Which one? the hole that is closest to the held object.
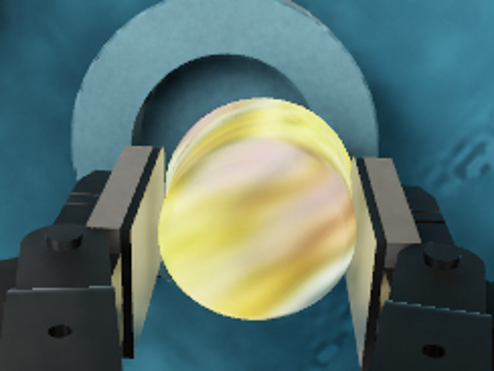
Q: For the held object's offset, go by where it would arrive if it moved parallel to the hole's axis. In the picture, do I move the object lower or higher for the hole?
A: Move it higher in the picture.
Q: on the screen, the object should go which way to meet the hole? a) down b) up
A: b
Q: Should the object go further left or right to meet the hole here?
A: left
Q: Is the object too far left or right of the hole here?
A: right
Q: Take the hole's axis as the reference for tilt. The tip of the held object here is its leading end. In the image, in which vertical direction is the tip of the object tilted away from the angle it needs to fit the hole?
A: Up
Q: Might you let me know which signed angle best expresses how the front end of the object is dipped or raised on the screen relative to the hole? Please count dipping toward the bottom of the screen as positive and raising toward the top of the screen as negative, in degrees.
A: -9°
